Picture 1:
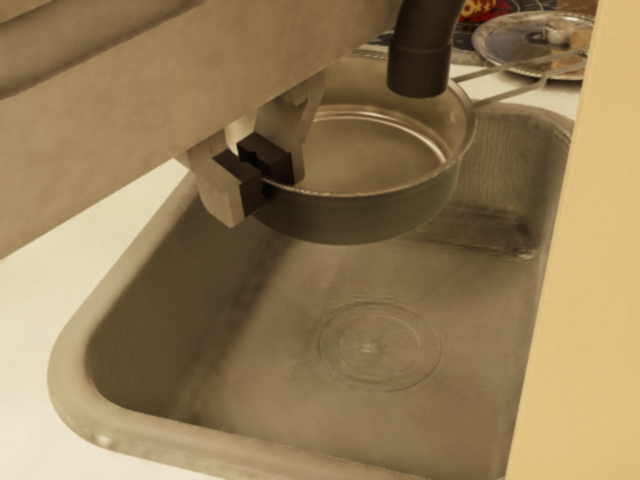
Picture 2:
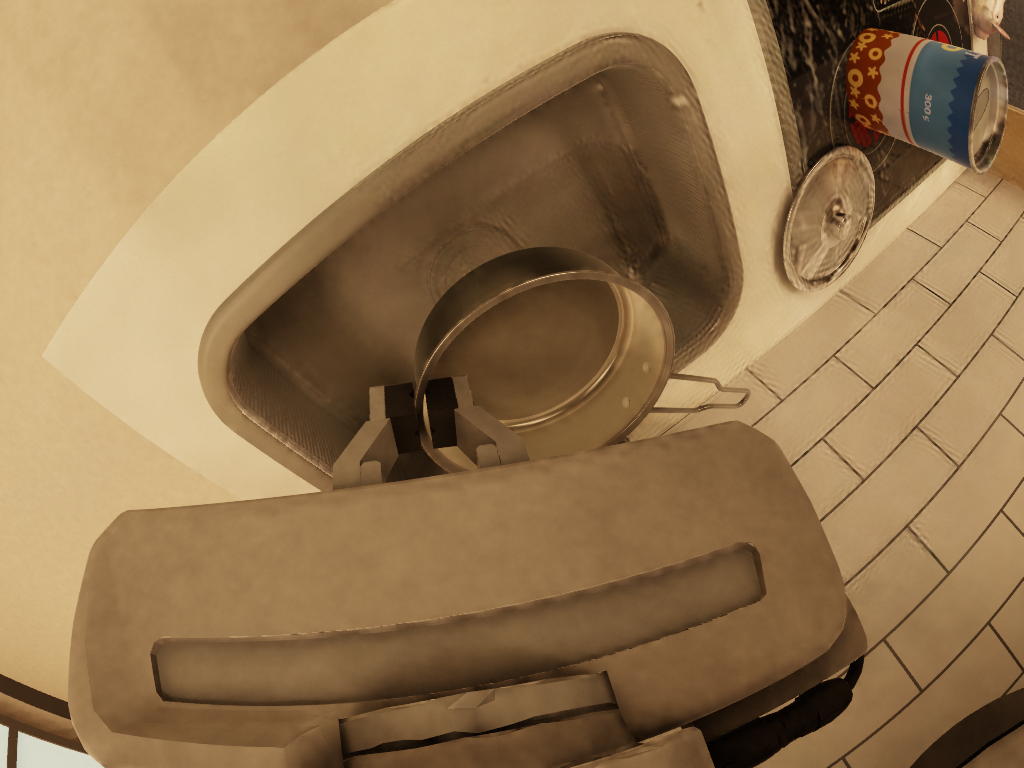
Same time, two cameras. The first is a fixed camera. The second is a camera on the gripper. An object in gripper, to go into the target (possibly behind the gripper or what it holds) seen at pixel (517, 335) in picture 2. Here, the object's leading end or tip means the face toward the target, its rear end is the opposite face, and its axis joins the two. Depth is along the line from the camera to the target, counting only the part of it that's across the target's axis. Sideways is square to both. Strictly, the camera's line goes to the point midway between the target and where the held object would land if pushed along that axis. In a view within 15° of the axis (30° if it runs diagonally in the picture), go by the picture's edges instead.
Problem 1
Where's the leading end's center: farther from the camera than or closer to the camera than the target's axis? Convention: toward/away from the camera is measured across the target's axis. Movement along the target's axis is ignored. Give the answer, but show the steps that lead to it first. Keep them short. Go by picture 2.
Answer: Picture 2: leading end at [526, 345], target at [517, 335]
Picture 1: leading end at [343, 175], target at [368, 223]
Let g be the gap along the axis, d the offset away from picture 2's camera, and s the offset to the right in picture 2
s ≈ 0.3 mm
In picture 2 it looks 5.4 mm out along the axis: 0.61 g + 0.79 d = 5.4
In picture 1 it looks 19.0 mm out along the axis: 0.81 g - 0.14 d + 0.58 s = 19.0
Solving: g = 21.5 mm, d = -9.8 mm
Answer: Closer
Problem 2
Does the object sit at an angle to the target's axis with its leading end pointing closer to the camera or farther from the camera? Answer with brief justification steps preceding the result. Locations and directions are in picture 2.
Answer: If it were straight, the object would be seen about 40° from end-on
It's seen about 42° from end-on
Its rear end leans 42 - 40 = 2° farther from the camera, so its leading end points closer to the camera
Answer: Closer
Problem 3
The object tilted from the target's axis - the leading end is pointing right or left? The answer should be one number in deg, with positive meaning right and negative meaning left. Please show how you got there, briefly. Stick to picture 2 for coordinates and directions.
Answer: Leading end at [526, 345]
20 mm back along its center line: [544, 379]
If it were straight, that would be at [547, 375]
The difference has a component of 4.7 px left
At about 2.83 px/mm, that's 4.7 / 2.83 = 1.7 mm
Its rear end leans asin(1.7 / 20) = 5° that way, so its leading end points right
Answer: 5
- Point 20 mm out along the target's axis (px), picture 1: [368, 182]
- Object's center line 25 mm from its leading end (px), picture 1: [343, 121]
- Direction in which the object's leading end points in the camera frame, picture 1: [0.02, 0.73, 0.68]
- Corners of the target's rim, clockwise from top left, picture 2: [190, 378], [658, 36], [741, 314], [424, 538]
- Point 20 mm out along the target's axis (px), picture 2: [535, 360]
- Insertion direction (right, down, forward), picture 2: [-0.35, -0.58, 0.74]
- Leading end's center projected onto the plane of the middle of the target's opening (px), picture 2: [507, 319]
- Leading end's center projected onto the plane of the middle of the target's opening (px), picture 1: [344, 220]
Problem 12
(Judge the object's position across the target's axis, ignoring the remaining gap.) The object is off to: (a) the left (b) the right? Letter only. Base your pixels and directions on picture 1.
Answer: a
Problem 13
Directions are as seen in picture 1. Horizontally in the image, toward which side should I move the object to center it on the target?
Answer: The right.
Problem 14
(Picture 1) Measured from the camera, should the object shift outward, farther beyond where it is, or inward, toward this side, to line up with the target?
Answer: Inward
